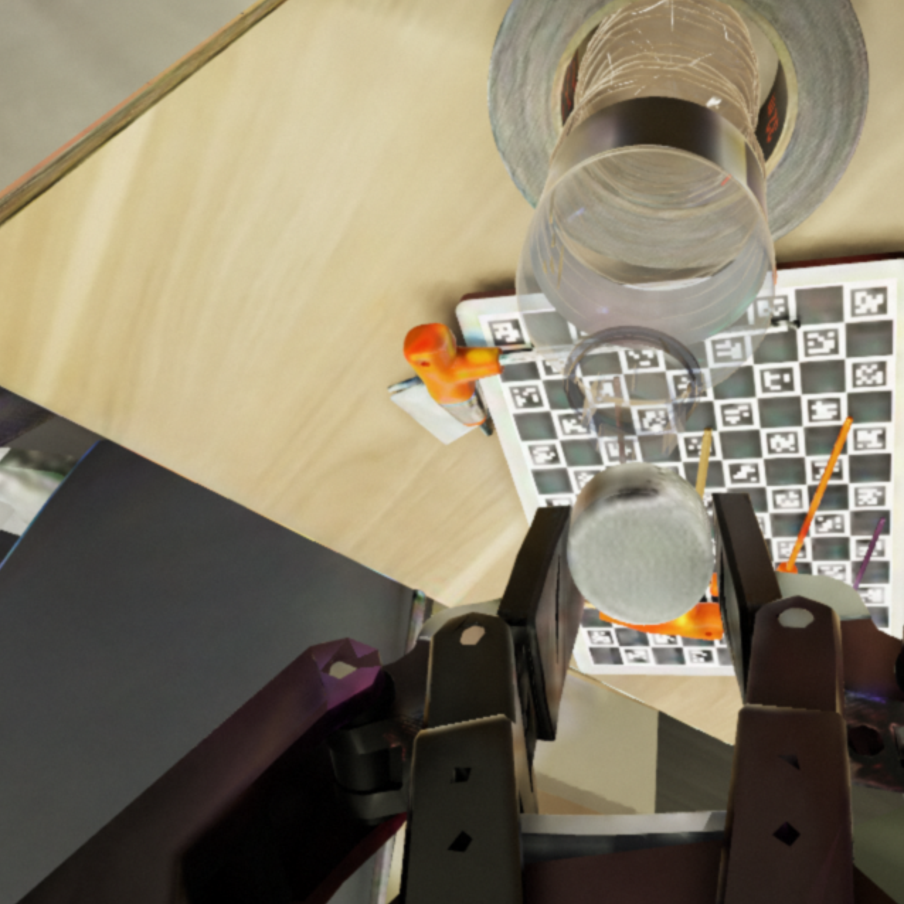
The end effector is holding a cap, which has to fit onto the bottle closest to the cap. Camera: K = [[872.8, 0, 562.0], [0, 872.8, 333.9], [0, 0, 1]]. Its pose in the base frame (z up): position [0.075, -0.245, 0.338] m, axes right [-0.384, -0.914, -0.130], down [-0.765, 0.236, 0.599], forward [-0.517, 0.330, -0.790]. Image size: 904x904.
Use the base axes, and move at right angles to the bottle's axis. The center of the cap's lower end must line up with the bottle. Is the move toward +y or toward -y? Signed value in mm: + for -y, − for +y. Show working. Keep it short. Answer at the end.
Move to the right ≈ -3.1 mm, along [-0.40, -0.92, 0.00]
Move away from the viewer ≈ -2.2 mm, along [-0.92, 0.40, 0.00]
y: -3.1 × -0.92 + -2.2 × 0.4 = 2.0 mm
So: -2.0
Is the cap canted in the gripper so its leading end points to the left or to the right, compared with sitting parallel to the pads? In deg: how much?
Right, 1°
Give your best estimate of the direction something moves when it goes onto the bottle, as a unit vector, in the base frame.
[0.00, 0.00, -1.00]
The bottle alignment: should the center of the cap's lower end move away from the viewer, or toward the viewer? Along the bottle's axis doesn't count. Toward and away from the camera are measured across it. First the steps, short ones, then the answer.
Leading end at x=640, y=527, bottle at x=633, y=428
Gap along the axis ≈ 24.2 mm
Pushed straight on, it lands at x=647, y=437
Its miss has a component of 7.7 px away from the viewer
Scale that way ≈ 3.55 px/mm
Offset = 7.7 / 3.55 = 2.2 mm
So: Toward
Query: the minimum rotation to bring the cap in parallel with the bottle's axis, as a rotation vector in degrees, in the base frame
[-8, -20, 0]
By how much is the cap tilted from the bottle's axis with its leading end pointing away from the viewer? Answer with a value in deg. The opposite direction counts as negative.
21
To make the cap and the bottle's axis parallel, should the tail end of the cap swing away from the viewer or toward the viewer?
Away
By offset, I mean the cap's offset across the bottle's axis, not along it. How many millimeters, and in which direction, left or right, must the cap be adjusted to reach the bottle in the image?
3.1 mm, left
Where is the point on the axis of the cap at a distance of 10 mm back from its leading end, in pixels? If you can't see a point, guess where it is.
x=638, y=555
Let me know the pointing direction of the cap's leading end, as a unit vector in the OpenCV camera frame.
[0.12, -0.27, 0.96]
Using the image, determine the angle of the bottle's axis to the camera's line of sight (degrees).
43°
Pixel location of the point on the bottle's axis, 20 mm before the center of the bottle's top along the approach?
x=626, y=500
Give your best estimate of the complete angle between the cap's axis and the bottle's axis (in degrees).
21°
